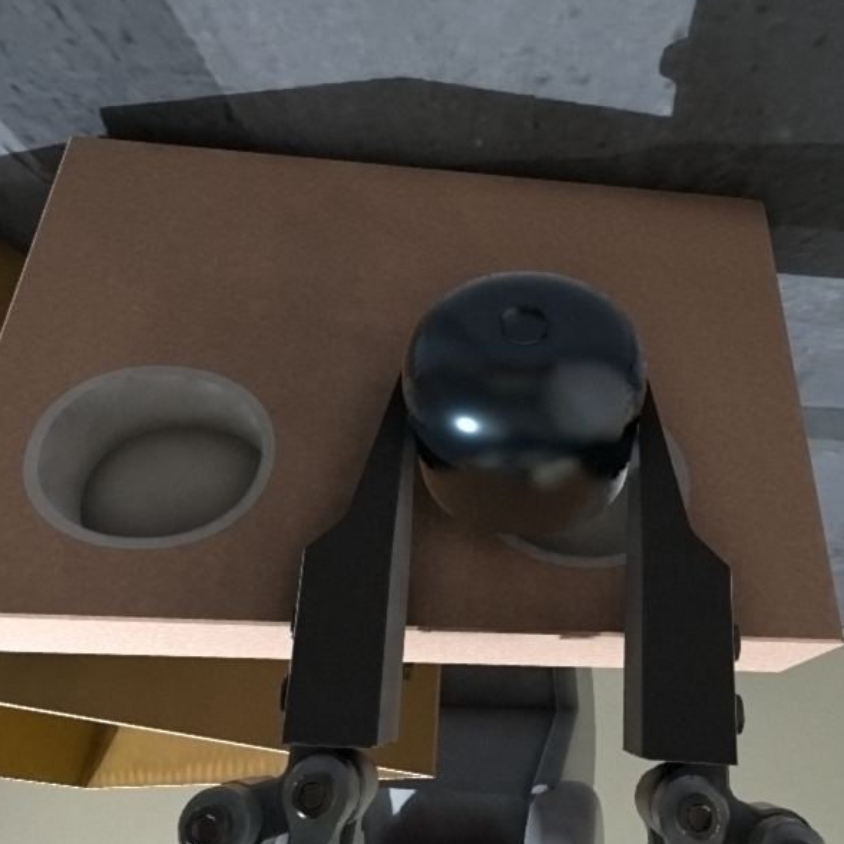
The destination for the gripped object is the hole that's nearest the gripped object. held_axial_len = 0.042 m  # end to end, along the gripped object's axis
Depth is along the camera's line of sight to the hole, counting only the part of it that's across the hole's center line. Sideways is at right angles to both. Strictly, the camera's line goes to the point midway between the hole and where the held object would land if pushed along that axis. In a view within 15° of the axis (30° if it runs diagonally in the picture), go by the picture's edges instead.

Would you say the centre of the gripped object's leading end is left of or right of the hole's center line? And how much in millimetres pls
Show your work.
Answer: Leading end at [524, 453], hole at [580, 475]
Gap along the axis ≈ 7.7 mm
Pushed straight in, it lands at [518, 470]
Its miss has a component of 59.1 px left
Scale that way ≈ 5.3 px/mm
Offset = 59.1 / 5.3 = 11.2 mm
Answer: left, 11.2 mm
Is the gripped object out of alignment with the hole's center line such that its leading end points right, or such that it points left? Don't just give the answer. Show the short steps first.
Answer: Leading end at [524, 453]
30 mm back along its center line: [524, 368]
If it were straight, that would be at [552, 371]
The difference has a component of 27.0 px left
At about 6.72 px/mm, that's 27.0 / 6.72 = 4.0 mm
Its rear end leans asin(4.0 / 30) = 8° that way, so its leading end points right
Answer: right
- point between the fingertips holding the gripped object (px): [527, 365]
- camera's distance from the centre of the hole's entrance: 15.8 cm
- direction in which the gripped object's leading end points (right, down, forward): [0.01, 0.49, 0.87]
